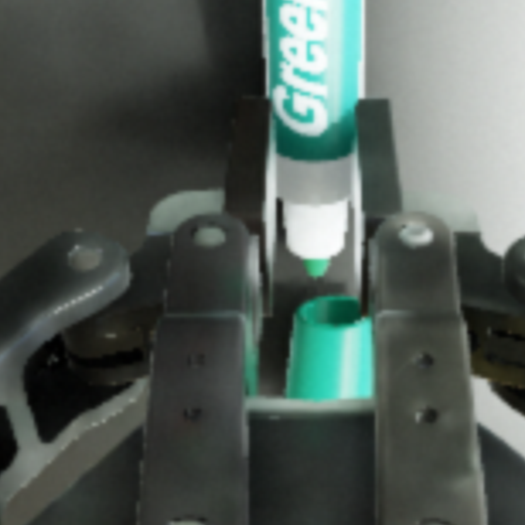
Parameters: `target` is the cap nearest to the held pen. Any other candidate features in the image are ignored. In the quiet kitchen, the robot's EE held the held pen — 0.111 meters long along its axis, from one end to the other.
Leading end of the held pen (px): (315, 273)
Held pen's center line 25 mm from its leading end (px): (314, 165)
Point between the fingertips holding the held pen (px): (314, 141)
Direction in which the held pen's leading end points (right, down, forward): [0.01, 0.91, 0.41]
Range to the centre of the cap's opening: 21.1 cm
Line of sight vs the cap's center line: 65°
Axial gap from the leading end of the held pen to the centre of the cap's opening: 0.71 cm
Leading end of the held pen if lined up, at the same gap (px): (335, 279)
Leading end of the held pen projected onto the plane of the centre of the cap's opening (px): (315, 304)
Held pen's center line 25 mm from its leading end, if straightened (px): (316, 155)

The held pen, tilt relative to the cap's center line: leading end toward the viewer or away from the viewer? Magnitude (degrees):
12° away

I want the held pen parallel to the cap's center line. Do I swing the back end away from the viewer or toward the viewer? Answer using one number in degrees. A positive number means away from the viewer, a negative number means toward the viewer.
+12

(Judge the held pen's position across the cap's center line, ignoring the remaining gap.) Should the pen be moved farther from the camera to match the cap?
No

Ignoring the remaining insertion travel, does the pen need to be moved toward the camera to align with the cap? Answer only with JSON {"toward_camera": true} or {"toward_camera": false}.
{"toward_camera": true}
